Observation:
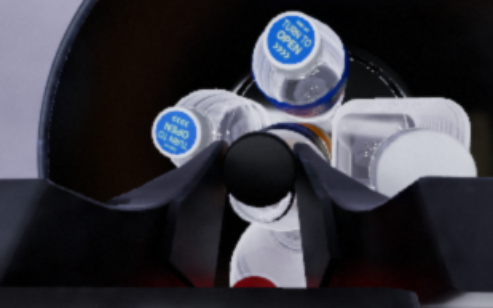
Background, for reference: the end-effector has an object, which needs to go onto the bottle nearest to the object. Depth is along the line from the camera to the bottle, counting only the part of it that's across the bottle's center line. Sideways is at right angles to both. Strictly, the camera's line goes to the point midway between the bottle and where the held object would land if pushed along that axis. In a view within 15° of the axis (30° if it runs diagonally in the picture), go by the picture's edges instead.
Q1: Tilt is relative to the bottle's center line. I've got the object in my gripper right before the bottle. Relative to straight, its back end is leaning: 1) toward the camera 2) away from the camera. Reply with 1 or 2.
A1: 1
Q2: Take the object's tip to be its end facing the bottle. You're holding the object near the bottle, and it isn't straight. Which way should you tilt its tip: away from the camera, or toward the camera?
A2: toward
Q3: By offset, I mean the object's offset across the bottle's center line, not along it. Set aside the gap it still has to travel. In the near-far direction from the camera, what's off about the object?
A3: It's too near the camera.
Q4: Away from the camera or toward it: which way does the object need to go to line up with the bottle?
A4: away
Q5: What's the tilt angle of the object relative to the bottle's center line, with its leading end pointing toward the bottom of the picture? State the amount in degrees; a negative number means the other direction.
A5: -8
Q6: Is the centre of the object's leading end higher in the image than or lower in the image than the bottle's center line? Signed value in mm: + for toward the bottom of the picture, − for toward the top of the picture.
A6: -10
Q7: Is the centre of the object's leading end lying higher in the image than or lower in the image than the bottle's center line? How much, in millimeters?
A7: higher, 10 mm
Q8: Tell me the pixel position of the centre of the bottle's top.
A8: (256, 195)
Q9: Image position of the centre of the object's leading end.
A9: (259, 166)
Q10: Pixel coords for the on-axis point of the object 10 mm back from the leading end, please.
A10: (259, 170)
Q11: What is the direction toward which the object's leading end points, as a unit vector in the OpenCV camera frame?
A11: [0.02, -0.10, 0.99]
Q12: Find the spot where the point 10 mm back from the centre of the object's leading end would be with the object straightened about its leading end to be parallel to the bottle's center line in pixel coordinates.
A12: (254, 169)
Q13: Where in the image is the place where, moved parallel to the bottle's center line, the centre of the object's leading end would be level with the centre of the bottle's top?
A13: (262, 165)
